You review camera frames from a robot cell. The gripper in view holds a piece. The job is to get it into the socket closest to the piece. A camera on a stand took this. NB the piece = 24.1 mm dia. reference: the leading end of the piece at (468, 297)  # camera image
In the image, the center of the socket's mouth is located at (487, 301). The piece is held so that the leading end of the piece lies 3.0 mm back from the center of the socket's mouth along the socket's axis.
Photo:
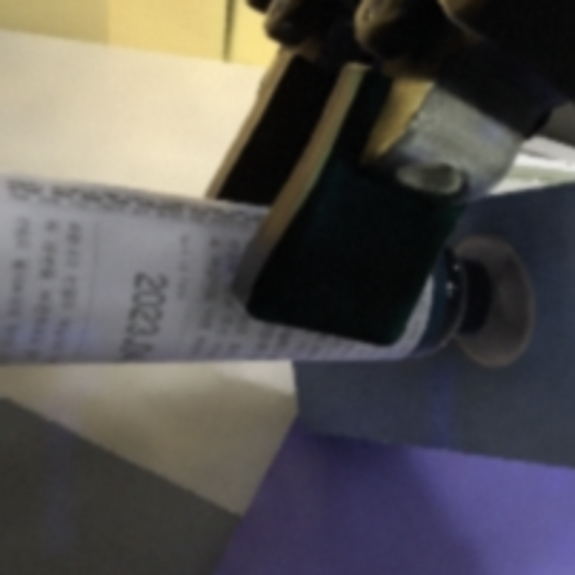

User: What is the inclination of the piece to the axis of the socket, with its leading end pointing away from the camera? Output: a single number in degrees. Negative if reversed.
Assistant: -7

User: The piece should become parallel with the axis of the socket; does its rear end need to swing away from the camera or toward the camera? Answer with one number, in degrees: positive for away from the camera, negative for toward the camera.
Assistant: -7

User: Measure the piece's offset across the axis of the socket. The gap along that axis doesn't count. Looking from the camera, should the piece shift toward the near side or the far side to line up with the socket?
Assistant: Near side

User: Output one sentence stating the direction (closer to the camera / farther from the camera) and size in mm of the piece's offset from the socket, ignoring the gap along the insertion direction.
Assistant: The piece is 1.4 mm farther from the camera.

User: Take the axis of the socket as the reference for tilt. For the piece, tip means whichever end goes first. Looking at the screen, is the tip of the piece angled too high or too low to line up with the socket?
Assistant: Too low
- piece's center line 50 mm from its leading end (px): (131, 276)
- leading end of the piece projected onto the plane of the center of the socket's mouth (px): (481, 295)
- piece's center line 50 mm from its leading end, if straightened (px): (148, 340)
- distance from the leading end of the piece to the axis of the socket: 1.9 mm
